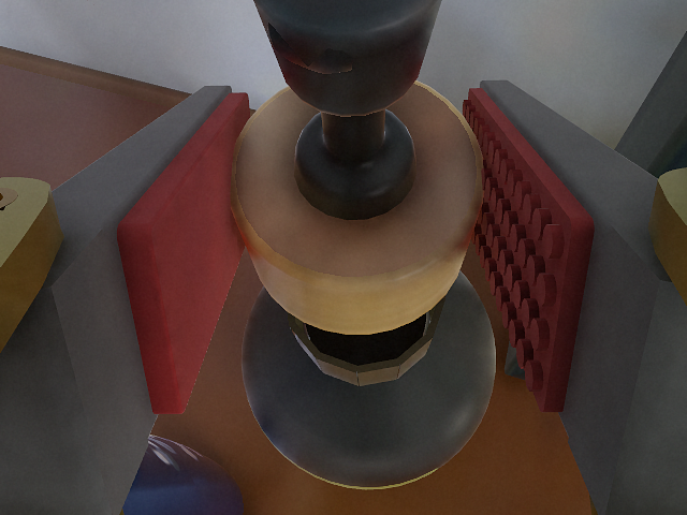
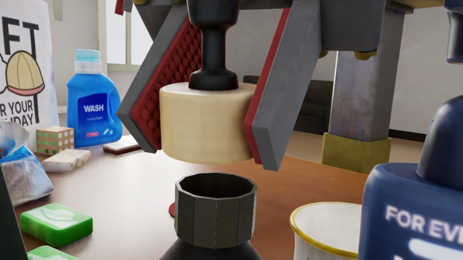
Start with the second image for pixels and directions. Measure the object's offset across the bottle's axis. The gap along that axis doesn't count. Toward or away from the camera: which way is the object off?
Toward the camera
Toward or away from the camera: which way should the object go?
Away from the camera
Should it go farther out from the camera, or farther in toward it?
Farther out from the camera, 5.6 mm.
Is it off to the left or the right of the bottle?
left
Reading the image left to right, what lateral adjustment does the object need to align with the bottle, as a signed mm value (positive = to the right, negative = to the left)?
+1.7 mm
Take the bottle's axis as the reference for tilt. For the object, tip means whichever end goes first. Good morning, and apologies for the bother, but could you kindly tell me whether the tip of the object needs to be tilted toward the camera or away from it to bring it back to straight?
Toward
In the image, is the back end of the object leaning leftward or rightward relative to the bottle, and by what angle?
Leftward, 2.6°
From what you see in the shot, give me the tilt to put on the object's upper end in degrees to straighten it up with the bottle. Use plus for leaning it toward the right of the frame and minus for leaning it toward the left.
2.6°
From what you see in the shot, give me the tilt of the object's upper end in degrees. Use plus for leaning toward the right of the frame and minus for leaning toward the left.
-2.6°
